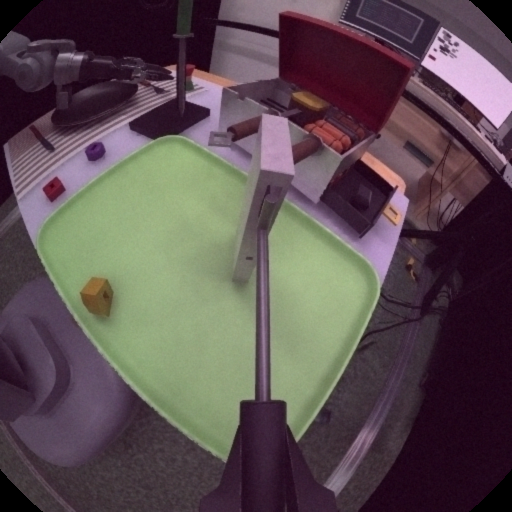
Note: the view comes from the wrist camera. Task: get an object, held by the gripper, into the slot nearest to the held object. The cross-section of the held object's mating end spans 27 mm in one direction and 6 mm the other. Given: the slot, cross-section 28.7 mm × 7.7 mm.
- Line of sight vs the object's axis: 47.1 degrees
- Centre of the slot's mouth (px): [268, 204]
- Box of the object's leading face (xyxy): [256, 193, 276, 228]
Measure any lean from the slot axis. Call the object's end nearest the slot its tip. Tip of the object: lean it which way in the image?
Right
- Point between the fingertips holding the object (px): [262, 424]
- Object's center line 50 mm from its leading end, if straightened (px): [264, 306]
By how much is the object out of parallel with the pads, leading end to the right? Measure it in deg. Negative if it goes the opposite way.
0.0
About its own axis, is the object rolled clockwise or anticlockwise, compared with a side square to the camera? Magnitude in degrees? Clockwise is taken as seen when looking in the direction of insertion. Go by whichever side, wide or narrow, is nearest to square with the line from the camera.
Clockwise, 12.5 degrees
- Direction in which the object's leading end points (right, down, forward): [0.01, -0.85, 0.53]
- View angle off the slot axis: 49.6 degrees
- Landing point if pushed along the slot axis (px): [266, 203]
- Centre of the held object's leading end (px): [265, 212]
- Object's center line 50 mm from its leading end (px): [267, 303]
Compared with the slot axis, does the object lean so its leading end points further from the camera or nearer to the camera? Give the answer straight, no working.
Further
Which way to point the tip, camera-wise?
Toward the camera.
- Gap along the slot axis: 5.8 mm
